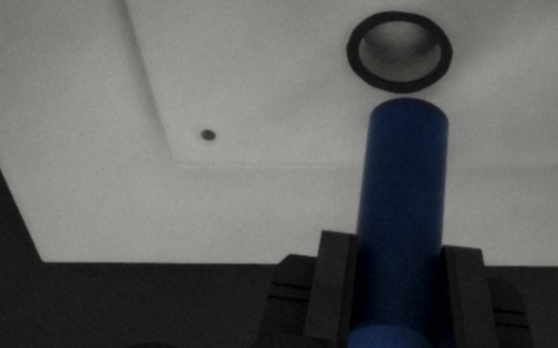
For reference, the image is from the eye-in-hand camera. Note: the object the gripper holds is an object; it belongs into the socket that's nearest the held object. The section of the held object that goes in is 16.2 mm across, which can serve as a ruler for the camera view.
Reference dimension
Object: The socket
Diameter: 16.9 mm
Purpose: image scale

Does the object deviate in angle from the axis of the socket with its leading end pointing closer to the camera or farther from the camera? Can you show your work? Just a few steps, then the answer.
Leading end at [408, 121]
30 mm back along its center line: [397, 248]
If it were straight, that would be at [402, 235]
The difference has a component of 13.6 px farther from the camera
At about 3.52 px/mm, that's 13.6 / 3.52 = 3.9 mm
Its tail end leans asin(3.9 / 30) = 7° that way, so its leading end points closer to the camera
Final answer: Closer
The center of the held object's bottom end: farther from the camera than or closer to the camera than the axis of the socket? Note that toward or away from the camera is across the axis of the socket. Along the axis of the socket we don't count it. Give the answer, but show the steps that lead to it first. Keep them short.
Leading end at [408, 121], socket at [399, 53]
Gap along the axis ≈ 14.2 mm
Pushed straight in, it lands at [411, 75]
Its miss has a component of 20.7 px farther from the camera
Scale that way ≈ 3.64 px/mm
Offset = 20.7 / 3.64 = 5.7 mm
Final answer: Farther
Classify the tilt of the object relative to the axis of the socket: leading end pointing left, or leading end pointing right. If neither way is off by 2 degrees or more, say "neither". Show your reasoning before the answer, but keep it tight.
Leading end at [408, 121]
30 mm back along its center line: [397, 248]
If it were straight, that would be at [402, 235]
The difference has a component of 3.7 px left
At about 5.48 px/mm, that's 3.7 / 5.48 = 0.7 mm
Its tail end leans asin(0.7 / 30) = 1° that way, so its leading end points right
Final answer: neither
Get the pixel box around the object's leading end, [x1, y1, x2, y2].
[368, 95, 449, 146]
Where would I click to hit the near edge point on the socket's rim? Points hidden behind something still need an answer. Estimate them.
[401, 21]
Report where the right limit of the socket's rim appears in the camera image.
[441, 56]
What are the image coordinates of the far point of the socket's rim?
[397, 84]
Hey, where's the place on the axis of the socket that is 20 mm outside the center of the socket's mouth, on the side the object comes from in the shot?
[395, 120]
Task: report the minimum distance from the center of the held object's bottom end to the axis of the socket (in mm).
6.3
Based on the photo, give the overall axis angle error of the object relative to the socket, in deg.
8
